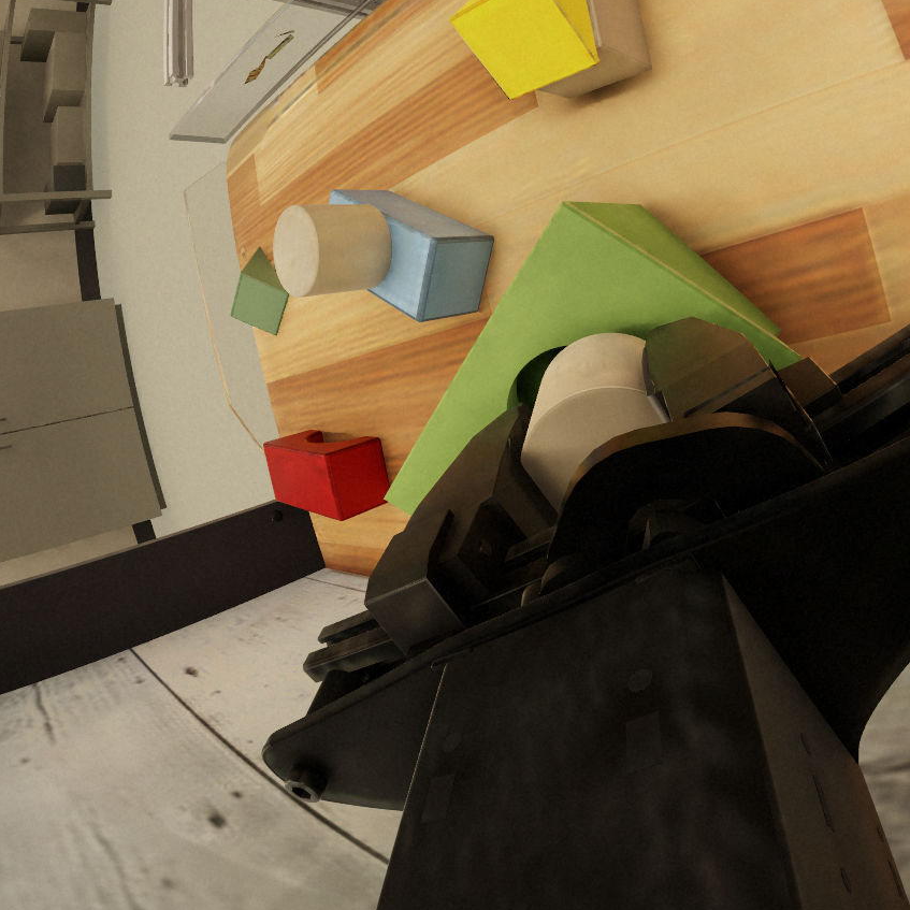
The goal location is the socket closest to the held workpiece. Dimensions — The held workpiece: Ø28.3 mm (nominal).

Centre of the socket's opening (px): x=575, y=412
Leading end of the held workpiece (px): x=610, y=401
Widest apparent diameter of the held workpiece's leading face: 144 px
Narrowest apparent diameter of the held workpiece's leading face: 132 px
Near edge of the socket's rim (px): x=575, y=345
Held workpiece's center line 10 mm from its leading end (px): x=611, y=421
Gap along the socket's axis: 8 mm
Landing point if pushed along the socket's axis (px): x=609, y=389
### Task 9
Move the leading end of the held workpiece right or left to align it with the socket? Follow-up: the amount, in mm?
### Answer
7 mm left
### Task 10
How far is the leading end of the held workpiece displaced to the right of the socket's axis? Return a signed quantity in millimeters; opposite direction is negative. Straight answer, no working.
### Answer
7
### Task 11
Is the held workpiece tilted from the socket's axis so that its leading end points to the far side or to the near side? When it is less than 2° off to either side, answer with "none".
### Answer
Near side
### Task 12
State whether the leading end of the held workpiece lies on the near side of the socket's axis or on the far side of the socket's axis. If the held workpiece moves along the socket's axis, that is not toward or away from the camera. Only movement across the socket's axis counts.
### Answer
Near side
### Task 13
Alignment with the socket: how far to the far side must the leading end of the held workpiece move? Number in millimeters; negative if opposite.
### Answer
5
